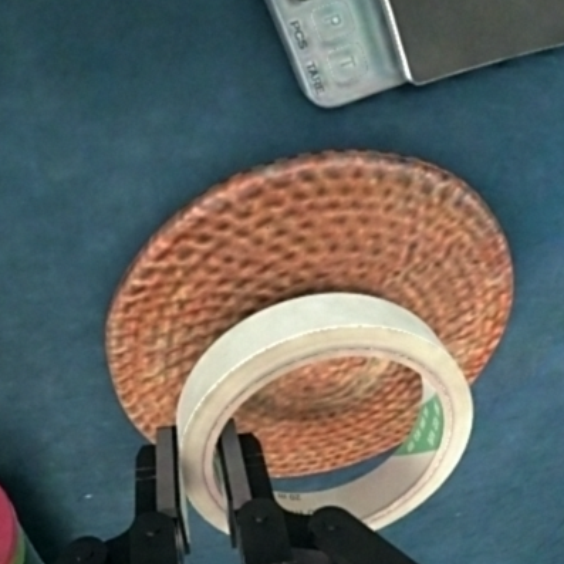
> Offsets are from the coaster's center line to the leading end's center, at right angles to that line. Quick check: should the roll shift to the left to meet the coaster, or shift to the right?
It should shift to the right.

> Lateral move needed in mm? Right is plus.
11.5 mm

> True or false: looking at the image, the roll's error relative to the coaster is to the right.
False

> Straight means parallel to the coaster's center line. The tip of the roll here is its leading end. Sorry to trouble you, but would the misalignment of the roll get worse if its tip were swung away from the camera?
Yes

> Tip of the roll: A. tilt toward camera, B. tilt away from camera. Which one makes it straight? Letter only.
A

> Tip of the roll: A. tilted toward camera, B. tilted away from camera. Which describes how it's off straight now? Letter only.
B
